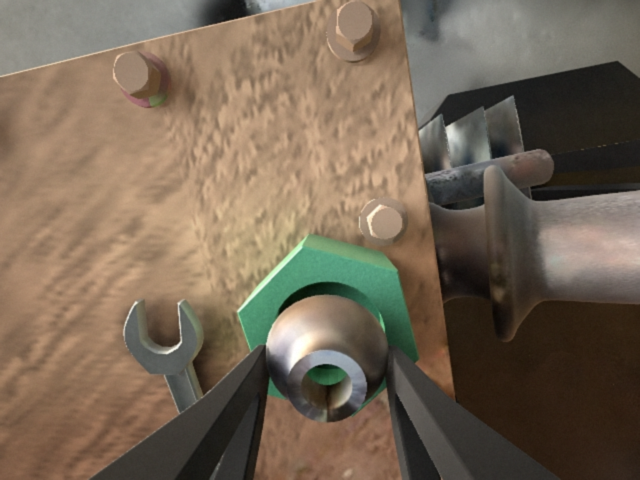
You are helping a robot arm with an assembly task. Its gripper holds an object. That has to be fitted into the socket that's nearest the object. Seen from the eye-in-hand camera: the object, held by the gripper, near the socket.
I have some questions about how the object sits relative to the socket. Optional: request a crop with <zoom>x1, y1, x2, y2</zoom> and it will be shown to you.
<zoom>190, 210, 430, 450</zoom>
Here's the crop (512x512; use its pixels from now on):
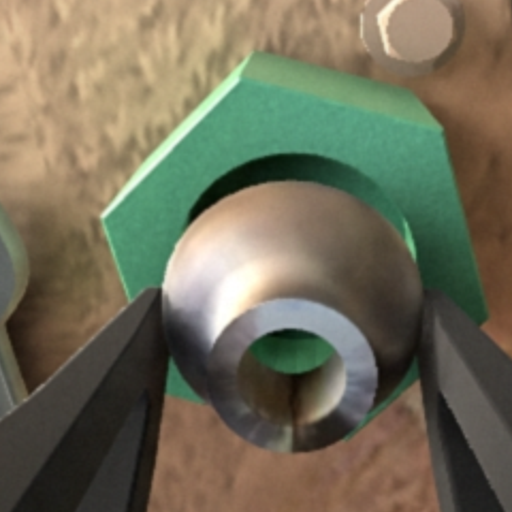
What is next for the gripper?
It's lined up and straight, so slide it straight in.
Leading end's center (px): [292, 296]
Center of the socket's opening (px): [295, 268]
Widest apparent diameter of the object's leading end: 250 px
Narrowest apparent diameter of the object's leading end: 229 px
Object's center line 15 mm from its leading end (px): [291, 353]
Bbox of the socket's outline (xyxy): [176, 153, 415, 377]
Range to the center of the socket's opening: 12.1 cm
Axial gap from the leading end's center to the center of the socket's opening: 11 mm
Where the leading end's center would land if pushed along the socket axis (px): [293, 265]
